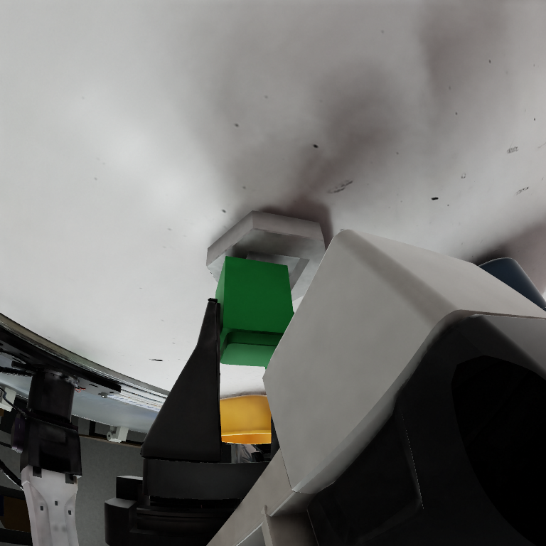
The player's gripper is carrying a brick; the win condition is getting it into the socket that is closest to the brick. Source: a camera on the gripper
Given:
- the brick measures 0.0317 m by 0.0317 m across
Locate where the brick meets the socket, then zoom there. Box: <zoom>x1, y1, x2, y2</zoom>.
<zoom>140, 210, 360, 430</zoom>
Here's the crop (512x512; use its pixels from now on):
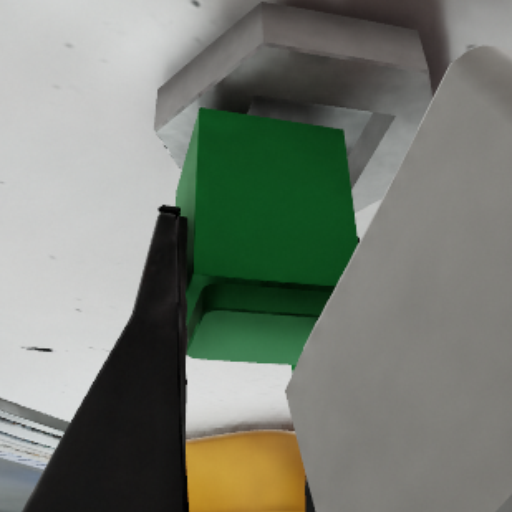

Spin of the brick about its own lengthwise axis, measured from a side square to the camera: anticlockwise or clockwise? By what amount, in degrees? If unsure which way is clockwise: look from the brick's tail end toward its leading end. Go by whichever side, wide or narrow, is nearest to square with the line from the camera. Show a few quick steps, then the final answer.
Across its leading end, its midline runs from (186, 152) to (320, 171)
Square to the camera, that would run from (185, 163) to (324, 160)
So it's rolled about 15° clockwise
Answer: clockwise, 15 degrees

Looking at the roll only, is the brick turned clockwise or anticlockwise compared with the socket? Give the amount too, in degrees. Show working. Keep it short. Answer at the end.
Across its leading end, its midline runs from (186, 152) to (320, 171)
Matched to the socket, that would run from (186, 153) to (321, 170)
So it's rolled about 1° clockwise
Answer: clockwise, 1 degree

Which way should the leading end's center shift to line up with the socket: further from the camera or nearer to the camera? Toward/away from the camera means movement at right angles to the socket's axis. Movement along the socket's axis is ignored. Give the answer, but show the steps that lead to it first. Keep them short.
Leading end at (255, 162), socket at (306, 150)
Gap along the axis ≈ 5.7 mm
Pushed straight in, it lands at (254, 142)
Its miss has a component of 11.4 px nearer to the camera
Scale that way ≈ 2.61 px/mm
Offset = 11.4 / 2.61 = 4.4 mm
Answer: further
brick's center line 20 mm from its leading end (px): (257, 238)
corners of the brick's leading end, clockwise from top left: (199, 106), (344, 129), (300, 207), (175, 191)
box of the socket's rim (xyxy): [224, 94, 396, 195]
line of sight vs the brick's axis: 53 degrees
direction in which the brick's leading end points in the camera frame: [-0.07, -0.79, 0.61]
